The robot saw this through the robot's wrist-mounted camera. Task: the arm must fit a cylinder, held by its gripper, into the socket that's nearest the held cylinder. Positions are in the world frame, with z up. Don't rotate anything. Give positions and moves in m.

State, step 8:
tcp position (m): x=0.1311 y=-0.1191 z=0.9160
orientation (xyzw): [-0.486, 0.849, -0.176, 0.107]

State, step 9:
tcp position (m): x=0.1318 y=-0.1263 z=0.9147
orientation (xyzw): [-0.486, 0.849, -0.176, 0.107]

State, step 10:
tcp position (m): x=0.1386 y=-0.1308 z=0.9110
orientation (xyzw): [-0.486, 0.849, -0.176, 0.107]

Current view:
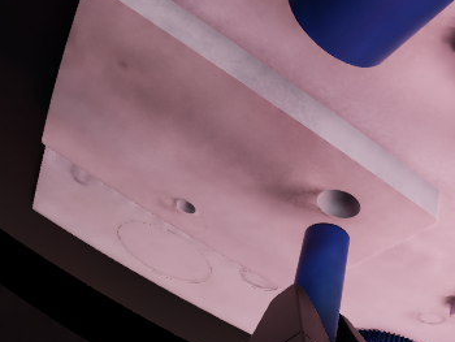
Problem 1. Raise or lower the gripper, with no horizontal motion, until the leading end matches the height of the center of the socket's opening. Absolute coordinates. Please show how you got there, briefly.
Now at x=0.1386 y=-0.1308 z=0.9110
Move by x=0.0000 y=0.0000 z=-0.0218
x: 0.1386 + 0.0000 = 0.1386
y: -0.1308 + 0.0000 = -0.1308
z: 0.9110 - 0.0218 = 0.8892
So: x=0.1386 y=-0.1308 z=0.8892

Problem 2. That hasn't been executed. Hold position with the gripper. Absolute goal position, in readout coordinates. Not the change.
x=0.1386 y=-0.1308 z=0.9110
